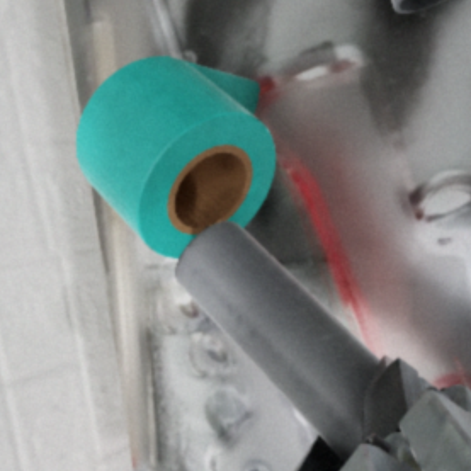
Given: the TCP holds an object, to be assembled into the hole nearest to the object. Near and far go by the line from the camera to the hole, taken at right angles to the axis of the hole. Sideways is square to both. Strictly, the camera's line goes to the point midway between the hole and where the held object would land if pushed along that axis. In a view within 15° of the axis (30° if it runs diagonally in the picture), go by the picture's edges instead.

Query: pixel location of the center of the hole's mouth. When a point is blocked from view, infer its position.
(211, 191)

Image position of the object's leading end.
(210, 255)

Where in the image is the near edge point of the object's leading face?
(191, 239)

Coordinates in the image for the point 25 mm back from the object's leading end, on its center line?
(266, 312)

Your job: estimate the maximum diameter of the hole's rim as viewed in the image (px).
86

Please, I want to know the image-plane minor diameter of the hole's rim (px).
57

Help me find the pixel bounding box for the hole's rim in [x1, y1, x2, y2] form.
[174, 152, 246, 227]

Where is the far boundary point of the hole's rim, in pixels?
(230, 211)

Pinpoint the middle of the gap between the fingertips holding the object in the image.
(363, 397)

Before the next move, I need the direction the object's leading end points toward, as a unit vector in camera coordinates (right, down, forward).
[-0.66, -0.66, 0.37]

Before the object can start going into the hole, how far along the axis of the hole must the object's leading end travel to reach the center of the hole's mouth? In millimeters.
13.2 mm

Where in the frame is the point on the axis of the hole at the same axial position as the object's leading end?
(238, 216)

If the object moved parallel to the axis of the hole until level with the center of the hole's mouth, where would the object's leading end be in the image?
(184, 229)

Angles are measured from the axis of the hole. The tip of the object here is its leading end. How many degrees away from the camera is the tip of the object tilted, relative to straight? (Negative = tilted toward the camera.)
-4.0°

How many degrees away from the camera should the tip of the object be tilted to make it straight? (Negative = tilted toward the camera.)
4.0°
